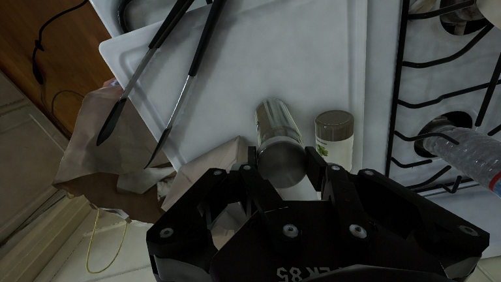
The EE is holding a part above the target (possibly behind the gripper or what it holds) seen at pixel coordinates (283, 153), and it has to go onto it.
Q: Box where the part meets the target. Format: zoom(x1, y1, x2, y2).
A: zoom(230, 110, 330, 210)
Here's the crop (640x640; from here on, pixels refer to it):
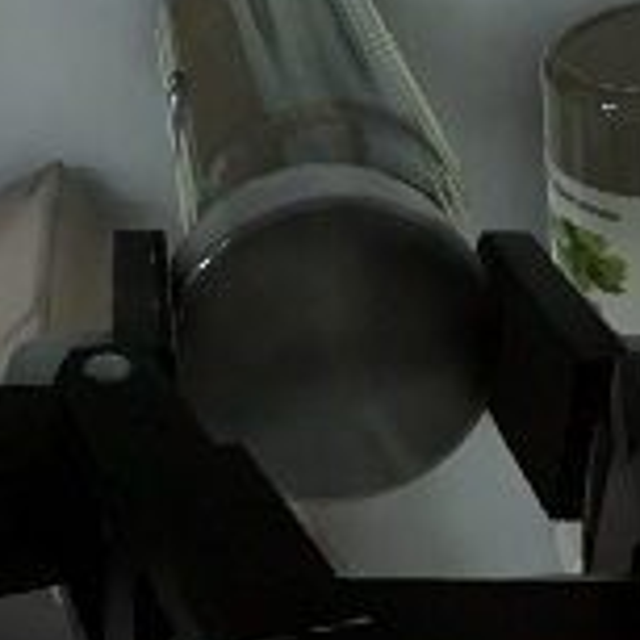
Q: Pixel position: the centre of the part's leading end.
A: (317, 317)
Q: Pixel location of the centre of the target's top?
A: (343, 277)
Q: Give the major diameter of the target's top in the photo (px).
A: 273
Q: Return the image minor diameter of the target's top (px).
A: 215
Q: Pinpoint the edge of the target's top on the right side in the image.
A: (477, 239)
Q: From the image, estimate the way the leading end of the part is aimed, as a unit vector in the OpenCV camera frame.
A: [-0.02, -0.31, 0.95]
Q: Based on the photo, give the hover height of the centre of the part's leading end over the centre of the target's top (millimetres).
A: 7.2
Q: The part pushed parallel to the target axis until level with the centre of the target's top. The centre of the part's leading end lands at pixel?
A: (309, 286)
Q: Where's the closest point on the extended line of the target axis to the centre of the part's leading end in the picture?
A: (352, 308)
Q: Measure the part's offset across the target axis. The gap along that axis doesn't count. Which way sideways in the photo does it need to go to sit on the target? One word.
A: right
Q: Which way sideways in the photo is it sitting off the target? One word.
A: left
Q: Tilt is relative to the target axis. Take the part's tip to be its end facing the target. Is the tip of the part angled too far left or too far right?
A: Too far left
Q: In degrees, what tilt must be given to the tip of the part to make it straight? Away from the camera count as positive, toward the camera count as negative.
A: -13.1°
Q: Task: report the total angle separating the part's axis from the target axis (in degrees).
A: 13.4
